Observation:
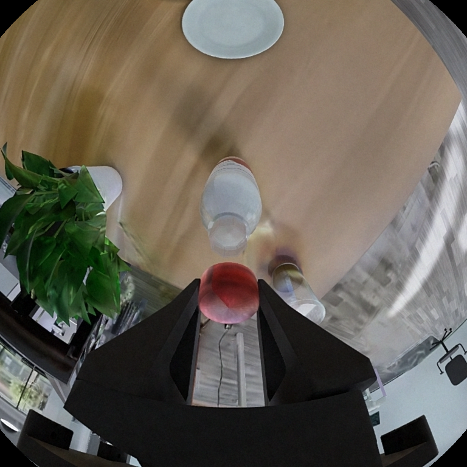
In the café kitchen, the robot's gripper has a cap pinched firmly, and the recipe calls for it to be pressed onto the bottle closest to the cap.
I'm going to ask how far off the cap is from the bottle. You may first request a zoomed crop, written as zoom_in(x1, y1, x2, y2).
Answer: zoom_in(160, 210, 320, 370)
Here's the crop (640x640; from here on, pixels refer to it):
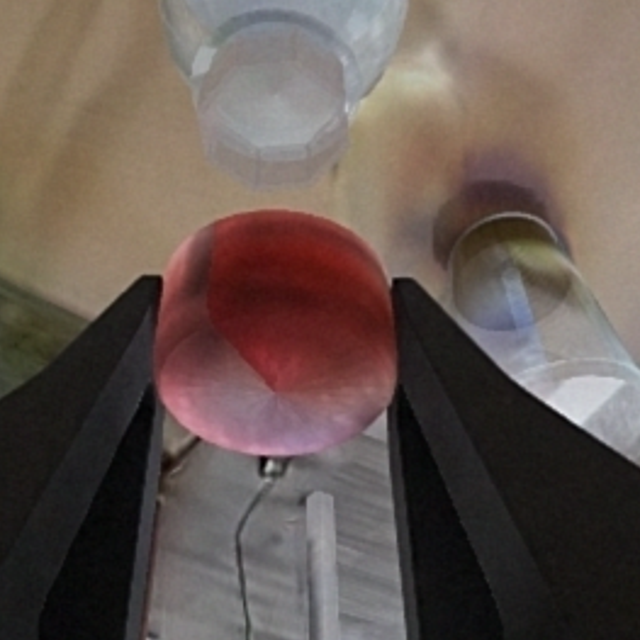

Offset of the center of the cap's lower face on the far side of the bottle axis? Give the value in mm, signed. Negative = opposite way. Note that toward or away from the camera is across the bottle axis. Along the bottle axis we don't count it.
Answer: 7.0

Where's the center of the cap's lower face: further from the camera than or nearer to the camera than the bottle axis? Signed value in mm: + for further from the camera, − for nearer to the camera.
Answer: 7.0

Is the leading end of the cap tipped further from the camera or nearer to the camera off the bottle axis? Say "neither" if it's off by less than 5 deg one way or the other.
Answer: neither

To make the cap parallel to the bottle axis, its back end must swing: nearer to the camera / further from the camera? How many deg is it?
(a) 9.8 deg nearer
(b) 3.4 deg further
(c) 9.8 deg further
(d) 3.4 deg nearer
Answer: d

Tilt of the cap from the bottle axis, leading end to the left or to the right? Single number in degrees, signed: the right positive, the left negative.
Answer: -1.2
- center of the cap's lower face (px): (277, 297)
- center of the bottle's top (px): (273, 129)
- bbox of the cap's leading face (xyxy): [163, 209, 390, 369]
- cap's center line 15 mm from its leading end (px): (276, 379)
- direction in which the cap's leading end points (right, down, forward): [-0.01, -0.53, 0.85]
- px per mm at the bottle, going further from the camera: 5.0
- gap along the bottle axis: 34.6 mm
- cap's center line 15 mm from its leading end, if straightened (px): (274, 375)
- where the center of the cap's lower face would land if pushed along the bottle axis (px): (281, 164)
